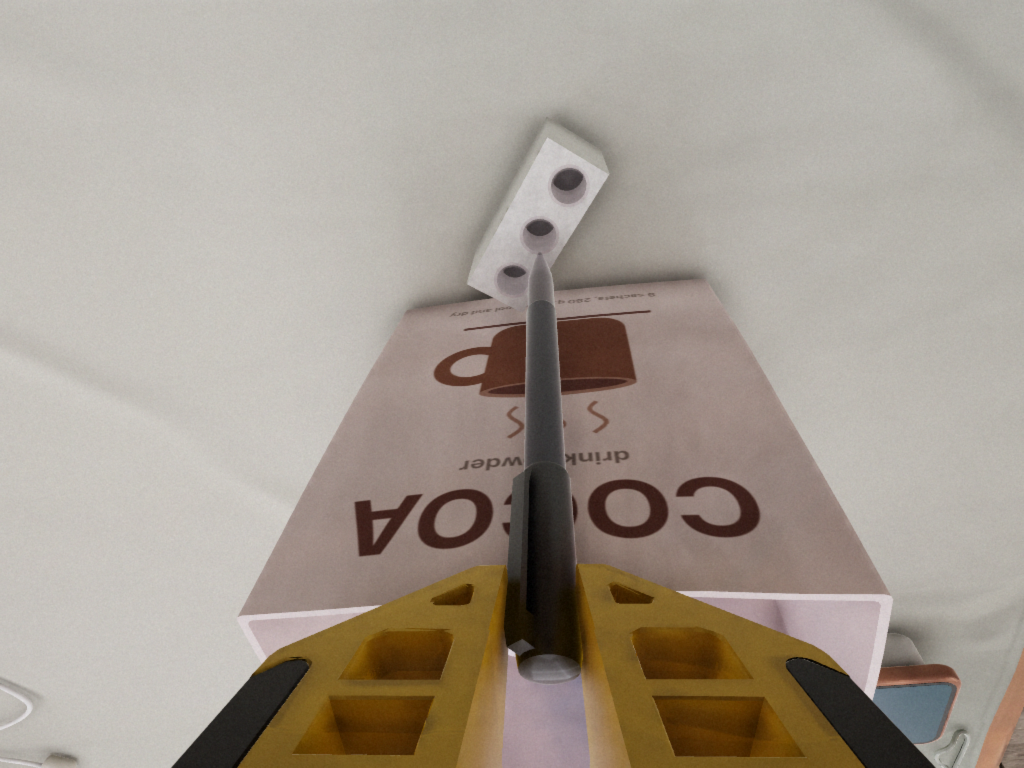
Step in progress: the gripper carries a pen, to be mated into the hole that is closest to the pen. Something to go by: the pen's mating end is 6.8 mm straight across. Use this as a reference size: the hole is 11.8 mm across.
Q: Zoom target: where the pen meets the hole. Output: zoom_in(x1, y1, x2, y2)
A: zoom_in(480, 220, 590, 330)
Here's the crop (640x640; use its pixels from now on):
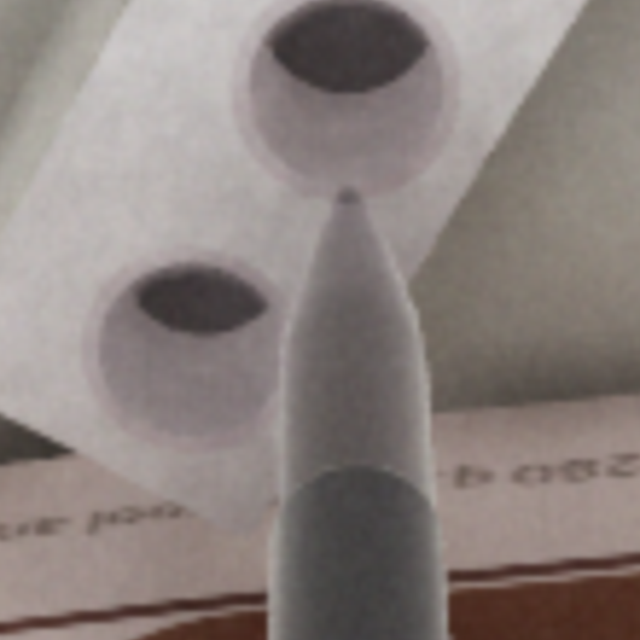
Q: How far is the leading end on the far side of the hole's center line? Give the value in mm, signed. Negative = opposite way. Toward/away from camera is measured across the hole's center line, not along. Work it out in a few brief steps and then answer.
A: Leading end at [348, 190], hole at [345, 90]
Gap along the axis ≈ 1.4 mm
Pushed straight in, it lands at [348, 181]
Its miss has a component of 90.5 px to the far side
Scale that way ≈ 15.87 px/mm
Offset = 90.5 / 15.87 = 5.7 mm
Answer: 5.7
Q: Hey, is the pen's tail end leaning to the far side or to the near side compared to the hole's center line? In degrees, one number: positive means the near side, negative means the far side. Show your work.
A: If it were straight, the pen would be seen about 21° from end-on
It's seen about 25° from end-on
Its tail end leans 25 - 21 = 4° to the far side, so its leading end points to the near side
Answer: -4
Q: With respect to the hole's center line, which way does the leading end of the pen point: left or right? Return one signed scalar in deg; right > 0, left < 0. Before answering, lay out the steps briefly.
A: Leading end at [348, 190]
30 mm back along its center line: [352, 427]
If it were straight, that would be at [343, 393]
The difference has a component of 9.3 px right
At about 18.6 px/mm, that's 9.3 / 18.6 = 0.5 mm
Its tail end leans asin(0.5 / 30) = 1° that way, so its leading end points left
Answer: -1
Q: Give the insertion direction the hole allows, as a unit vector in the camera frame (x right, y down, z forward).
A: [0.05, -0.55, 0.83]
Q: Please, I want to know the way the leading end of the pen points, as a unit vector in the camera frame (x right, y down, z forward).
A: [0.03, -0.61, 0.79]
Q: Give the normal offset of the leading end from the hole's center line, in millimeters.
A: 5.7 mm
